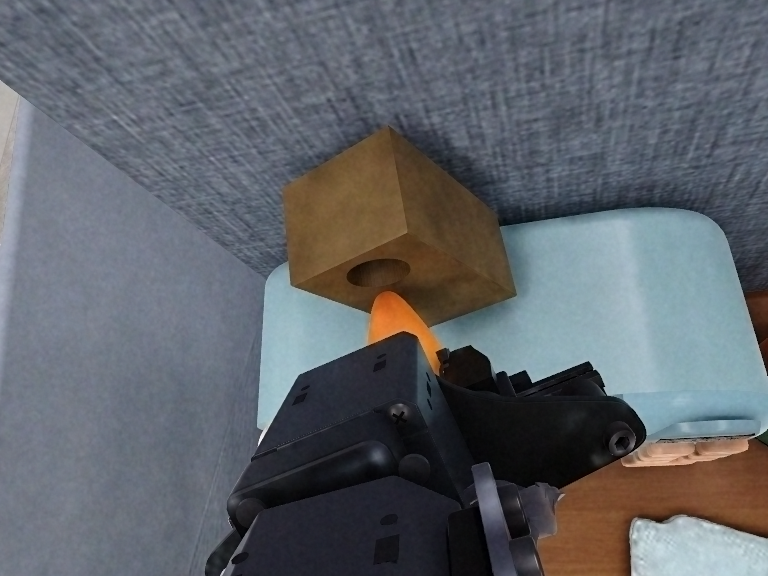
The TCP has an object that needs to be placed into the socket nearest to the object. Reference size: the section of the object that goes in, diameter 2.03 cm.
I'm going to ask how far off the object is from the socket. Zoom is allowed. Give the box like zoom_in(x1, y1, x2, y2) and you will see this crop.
zoom_in(340, 220, 460, 340)
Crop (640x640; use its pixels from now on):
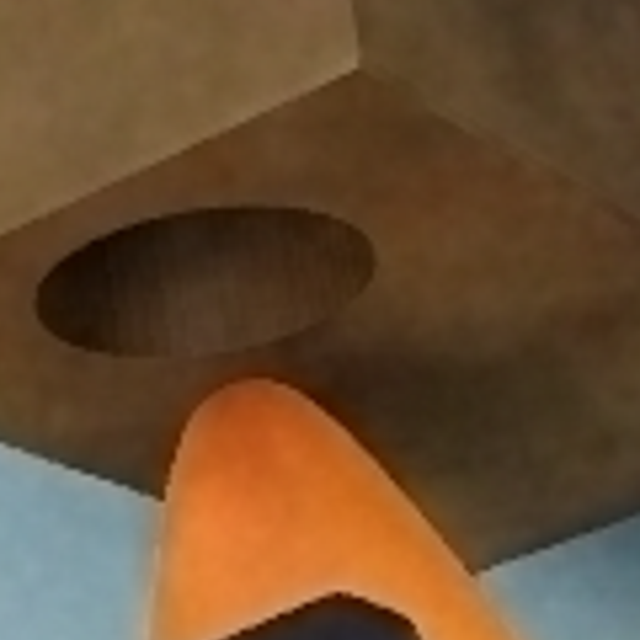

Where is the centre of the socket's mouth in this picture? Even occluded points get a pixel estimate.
[206, 285]

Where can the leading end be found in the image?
[236, 386]

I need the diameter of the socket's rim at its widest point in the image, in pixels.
345

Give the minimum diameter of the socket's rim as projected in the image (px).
144

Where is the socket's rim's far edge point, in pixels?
[217, 353]

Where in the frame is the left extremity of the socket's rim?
[35, 312]

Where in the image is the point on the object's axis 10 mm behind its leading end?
[277, 526]

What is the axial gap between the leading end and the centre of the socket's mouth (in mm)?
3.6

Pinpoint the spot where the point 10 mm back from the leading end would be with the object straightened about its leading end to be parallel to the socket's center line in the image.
[258, 531]

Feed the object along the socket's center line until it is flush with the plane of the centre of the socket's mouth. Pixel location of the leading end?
[228, 336]

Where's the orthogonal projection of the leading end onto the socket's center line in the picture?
[214, 337]

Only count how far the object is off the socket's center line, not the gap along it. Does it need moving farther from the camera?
No.

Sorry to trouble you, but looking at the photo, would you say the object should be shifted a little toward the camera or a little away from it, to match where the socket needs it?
toward

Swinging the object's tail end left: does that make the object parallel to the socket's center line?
yes

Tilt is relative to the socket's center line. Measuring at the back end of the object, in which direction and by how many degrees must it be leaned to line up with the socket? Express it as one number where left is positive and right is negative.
+7°

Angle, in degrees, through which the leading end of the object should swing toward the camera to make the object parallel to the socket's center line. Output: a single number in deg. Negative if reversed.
1
